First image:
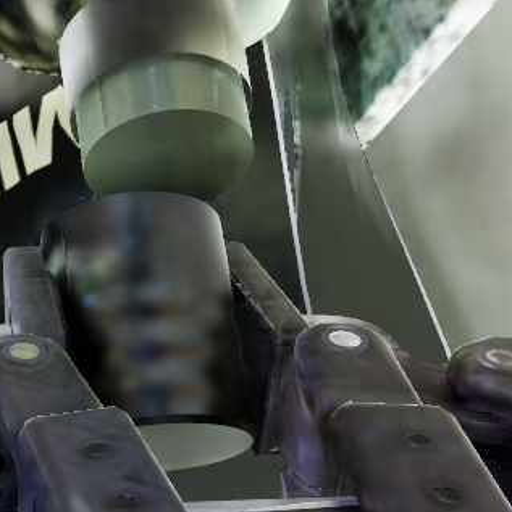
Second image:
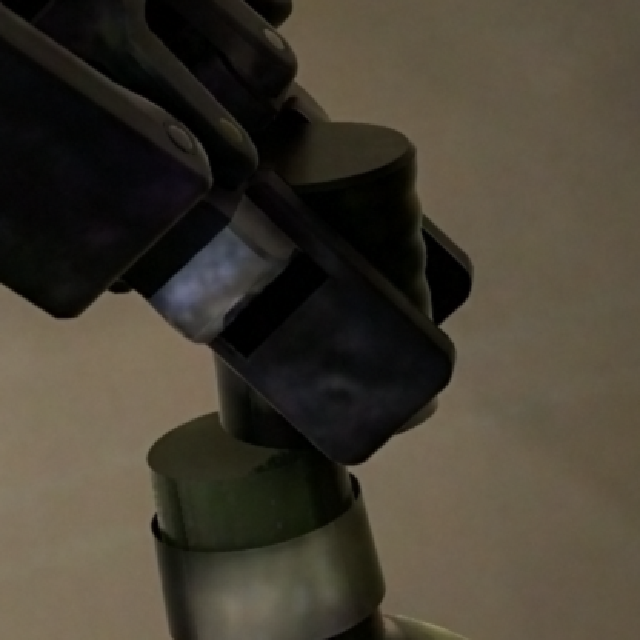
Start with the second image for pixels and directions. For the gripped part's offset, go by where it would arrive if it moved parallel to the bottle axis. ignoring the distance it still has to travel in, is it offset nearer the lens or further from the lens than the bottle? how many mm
nearer the lens, 7.5 mm

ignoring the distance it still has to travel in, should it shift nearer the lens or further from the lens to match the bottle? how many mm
further from the lens, 7.5 mm

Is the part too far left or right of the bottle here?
right

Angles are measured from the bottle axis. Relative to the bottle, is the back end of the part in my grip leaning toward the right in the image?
Yes

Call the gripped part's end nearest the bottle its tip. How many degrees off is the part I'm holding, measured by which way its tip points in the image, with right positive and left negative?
-5°

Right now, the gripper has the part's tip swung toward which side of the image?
Left
